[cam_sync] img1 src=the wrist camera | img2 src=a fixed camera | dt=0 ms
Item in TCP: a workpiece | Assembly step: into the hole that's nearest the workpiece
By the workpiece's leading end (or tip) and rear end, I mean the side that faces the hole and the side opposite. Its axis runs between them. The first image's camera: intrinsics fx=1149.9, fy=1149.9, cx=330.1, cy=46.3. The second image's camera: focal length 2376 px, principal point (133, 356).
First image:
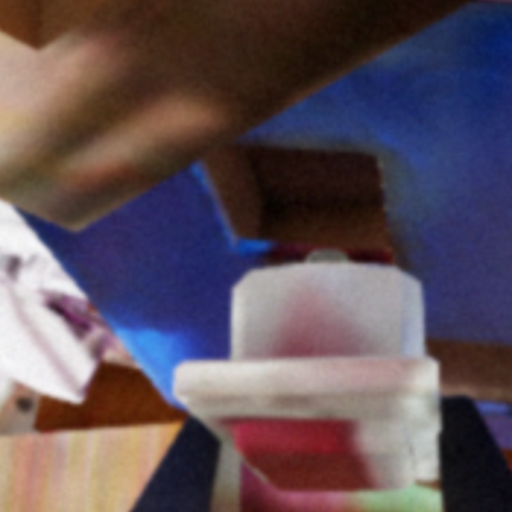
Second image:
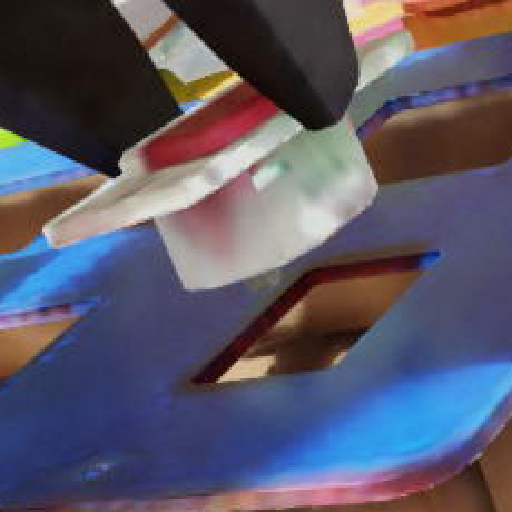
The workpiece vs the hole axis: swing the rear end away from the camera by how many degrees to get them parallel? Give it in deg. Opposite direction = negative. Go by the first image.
-2
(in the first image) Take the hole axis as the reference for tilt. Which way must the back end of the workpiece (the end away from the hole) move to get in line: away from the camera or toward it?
Toward it
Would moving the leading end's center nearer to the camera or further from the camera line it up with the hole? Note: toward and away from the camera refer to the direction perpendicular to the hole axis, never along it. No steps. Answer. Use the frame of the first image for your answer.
nearer
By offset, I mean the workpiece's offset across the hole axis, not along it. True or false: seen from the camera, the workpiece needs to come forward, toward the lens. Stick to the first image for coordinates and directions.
True
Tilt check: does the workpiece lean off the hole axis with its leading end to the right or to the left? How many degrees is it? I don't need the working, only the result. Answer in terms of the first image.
left, 7 deg
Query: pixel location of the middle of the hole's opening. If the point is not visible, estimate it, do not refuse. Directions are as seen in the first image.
(299, 209)
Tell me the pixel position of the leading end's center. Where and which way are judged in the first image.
(332, 272)
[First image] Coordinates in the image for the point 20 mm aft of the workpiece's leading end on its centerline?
(334, 456)
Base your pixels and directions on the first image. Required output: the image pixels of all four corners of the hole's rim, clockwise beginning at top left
(184, 141), (378, 153), (393, 265), (236, 253)
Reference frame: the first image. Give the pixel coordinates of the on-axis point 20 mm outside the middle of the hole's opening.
(275, 385)
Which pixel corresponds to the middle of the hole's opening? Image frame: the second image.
(320, 316)
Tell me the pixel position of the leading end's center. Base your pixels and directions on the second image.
(294, 264)
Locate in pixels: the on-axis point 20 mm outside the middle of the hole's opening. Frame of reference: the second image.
(265, 165)
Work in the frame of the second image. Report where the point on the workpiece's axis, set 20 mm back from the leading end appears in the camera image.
(228, 115)
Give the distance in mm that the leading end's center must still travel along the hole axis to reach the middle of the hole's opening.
5.6 mm
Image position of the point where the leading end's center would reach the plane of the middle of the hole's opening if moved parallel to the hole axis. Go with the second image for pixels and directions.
(308, 304)
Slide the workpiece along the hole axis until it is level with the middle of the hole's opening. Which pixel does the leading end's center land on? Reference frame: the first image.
(337, 227)
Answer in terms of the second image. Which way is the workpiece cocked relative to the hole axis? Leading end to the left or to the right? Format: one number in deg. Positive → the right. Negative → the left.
4
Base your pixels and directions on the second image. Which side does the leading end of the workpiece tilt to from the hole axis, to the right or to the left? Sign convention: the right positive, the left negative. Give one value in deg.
4
